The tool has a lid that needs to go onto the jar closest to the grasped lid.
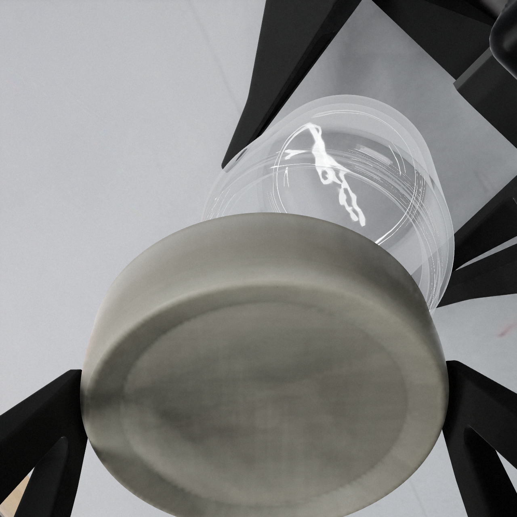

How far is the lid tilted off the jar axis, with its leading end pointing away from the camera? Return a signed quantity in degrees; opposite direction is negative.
-1
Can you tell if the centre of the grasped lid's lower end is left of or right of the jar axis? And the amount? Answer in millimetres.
left, 4.0 mm
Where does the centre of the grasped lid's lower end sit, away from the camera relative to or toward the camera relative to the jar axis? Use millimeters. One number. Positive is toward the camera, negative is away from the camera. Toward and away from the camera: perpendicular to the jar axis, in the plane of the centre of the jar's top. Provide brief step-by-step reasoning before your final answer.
Leading end at x=263, y=364, jar at x=309, y=281
Gap along the axis ≈ 30.7 mm
Pushed straight on, it lands at x=287, y=303
Its miss has a component of 28.8 px away from the camera
Scale that way ≈ 2.87 px/mm
Offset = 28.8 / 2.87 = 10.0 mm
Answer: -10.0
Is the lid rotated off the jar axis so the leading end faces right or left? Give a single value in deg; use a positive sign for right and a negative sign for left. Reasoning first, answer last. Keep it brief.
Leading end at x=263, y=364
20 mm back along its center line: x=266, y=429
If it were straight, that would be at x=240, y=420
The difference has a component of 26.5 px right
At about 4.69 px/mm, that's 26.5 / 4.69 = 5.7 mm
Its back end leans asin(5.7 / 20) = 17° that way, so its leading end points left
Answer: -17
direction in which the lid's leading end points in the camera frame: [-0.02, -0.51, 0.86]
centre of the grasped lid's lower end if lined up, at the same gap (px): x=289, y=339
